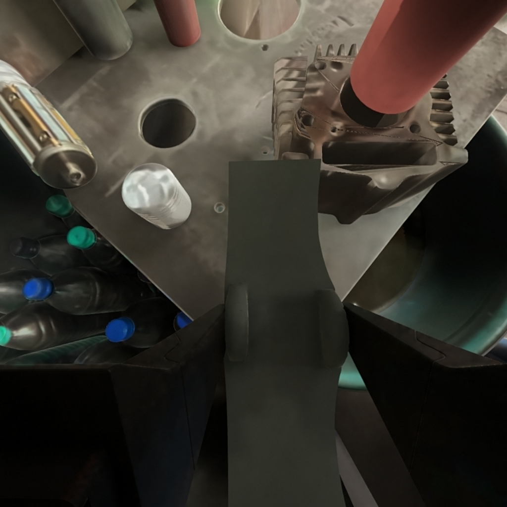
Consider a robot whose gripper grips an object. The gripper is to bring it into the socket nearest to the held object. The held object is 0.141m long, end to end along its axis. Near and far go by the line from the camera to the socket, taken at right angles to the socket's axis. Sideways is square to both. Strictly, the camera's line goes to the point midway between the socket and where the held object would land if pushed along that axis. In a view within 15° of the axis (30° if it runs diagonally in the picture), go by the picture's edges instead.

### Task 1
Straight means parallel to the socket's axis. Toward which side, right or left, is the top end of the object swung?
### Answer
right

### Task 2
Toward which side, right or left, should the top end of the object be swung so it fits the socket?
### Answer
left

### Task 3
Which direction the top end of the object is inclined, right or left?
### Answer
It is inclined to the right.

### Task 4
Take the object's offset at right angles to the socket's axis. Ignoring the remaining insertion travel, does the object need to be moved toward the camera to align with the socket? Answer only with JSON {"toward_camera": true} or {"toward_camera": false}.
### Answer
{"toward_camera": false}

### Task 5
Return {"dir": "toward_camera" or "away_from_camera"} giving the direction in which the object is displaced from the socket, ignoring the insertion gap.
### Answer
{"dir": "toward_camera"}
